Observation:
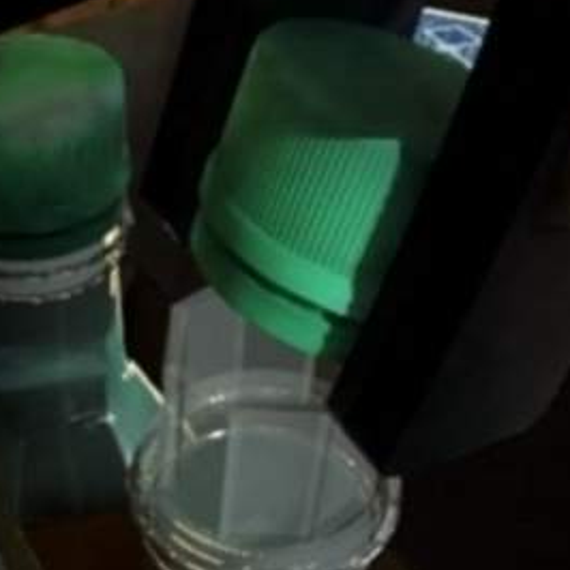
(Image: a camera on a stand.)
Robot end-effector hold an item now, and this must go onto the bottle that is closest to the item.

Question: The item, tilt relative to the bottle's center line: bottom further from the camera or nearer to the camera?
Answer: Nearer
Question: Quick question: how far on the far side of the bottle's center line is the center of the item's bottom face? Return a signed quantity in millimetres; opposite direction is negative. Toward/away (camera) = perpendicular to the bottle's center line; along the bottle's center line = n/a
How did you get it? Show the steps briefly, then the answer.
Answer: Bottom at x=327, y=277, bottle at x=282, y=341
Gap along the axis ≈ 3.5 mm
Pushed straight on, it lands at x=323, y=308
Its miss has a component of 37.1 px further from the camera
Scale that way ≈ 7.41 px/mm
Offset = 37.1 / 7.41 = 5.0 mm
So: 5.0
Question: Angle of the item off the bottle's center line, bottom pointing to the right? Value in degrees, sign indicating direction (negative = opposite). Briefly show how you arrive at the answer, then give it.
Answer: Bottom at x=327, y=277
10 mm back along its center line: x=369, y=177
If it were straight, that would be at x=338, y=177
The difference has a component of 31.6 px to the right
At about 12.2 px/mm, that's 31.6 / 12.2 = 2.6 mm
Its back end leans asin(2.6 / 10) = 15° that way, so its bottom points to the left
So: -15
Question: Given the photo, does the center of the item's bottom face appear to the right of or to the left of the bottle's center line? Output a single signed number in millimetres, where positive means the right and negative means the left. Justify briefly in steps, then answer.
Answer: Bottom at x=327, y=277, bottle at x=282, y=341
Gap along the axis ≈ 3.5 mm
Pushed straight on, it lands at x=323, y=308
Its miss has a component of 37.0 px to the right
Scale that way ≈ 11.54 px/mm
Offset = 37.0 / 11.54 = 3.2 mm
So: 3.2
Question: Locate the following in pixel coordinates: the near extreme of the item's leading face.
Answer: x=324, y=361
